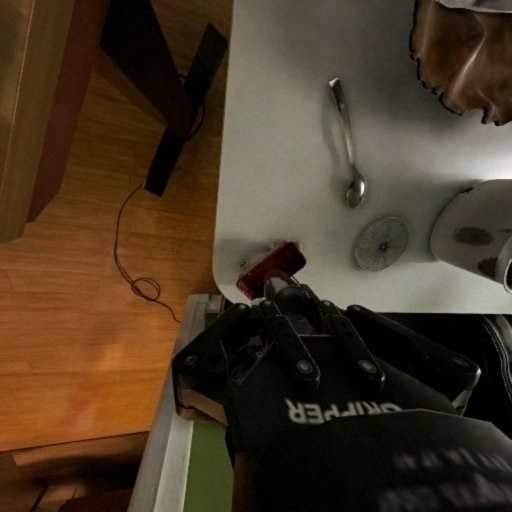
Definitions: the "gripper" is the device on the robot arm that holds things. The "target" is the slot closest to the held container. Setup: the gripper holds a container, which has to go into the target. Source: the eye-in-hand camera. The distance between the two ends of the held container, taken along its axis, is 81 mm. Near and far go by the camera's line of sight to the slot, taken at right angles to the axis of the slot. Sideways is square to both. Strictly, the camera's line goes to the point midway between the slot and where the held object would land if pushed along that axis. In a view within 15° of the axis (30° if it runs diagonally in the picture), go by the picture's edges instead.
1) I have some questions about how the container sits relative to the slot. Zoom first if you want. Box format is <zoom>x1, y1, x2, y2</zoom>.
<zoom>190, 220, 350, 380</zoom>
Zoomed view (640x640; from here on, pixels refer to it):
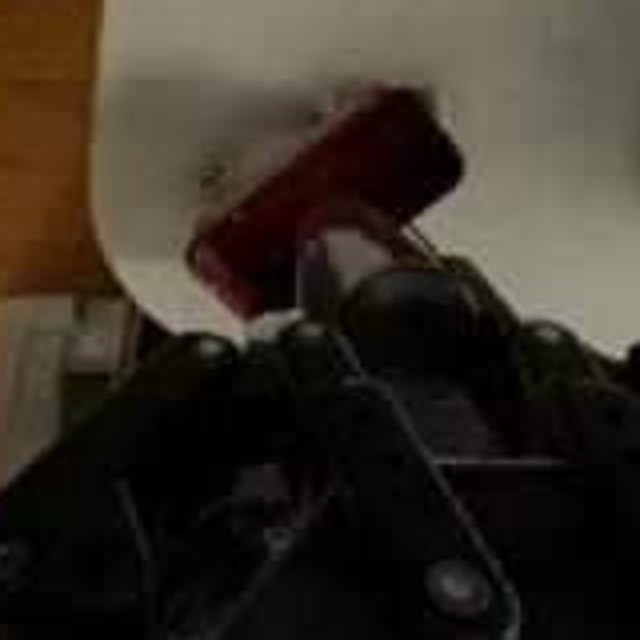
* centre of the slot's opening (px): x=327, y=215
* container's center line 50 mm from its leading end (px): x=375, y=289
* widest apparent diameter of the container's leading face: 95 px
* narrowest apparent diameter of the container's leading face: 92 px
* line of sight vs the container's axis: 17 degrees
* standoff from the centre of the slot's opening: 18 mm
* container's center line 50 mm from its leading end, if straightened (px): x=395, y=345
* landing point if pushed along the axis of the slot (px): x=326, y=215
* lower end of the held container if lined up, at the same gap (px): x=341, y=242

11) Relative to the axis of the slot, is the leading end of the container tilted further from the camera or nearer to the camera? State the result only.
further

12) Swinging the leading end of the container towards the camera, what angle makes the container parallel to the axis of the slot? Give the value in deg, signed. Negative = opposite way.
20
